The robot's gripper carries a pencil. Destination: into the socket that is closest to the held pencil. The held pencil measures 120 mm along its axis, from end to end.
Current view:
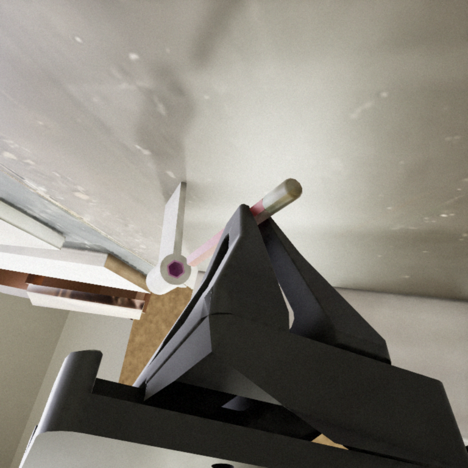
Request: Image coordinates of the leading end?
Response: (187, 263)
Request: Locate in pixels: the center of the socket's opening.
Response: (175, 269)
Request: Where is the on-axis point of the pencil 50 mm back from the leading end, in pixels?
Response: (218, 242)
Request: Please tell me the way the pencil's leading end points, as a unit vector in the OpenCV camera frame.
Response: [-0.41, 0.29, 0.87]
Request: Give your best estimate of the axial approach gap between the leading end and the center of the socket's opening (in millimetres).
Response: 21 mm
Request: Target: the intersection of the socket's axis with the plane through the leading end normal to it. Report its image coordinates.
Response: (183, 263)
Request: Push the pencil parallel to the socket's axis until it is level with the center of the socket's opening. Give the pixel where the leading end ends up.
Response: (179, 269)
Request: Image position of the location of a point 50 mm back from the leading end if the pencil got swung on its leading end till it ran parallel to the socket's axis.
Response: (214, 244)
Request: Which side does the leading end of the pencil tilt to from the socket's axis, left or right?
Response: left
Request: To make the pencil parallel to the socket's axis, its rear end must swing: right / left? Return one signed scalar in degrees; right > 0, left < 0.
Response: -2.1
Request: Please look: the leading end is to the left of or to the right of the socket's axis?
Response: right
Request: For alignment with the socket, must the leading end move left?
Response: yes
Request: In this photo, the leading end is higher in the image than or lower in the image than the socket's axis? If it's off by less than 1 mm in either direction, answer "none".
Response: none
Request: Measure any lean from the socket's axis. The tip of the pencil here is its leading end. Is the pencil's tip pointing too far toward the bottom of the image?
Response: Yes
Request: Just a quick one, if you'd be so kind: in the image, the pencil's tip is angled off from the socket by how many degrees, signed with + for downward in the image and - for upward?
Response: +1.9°
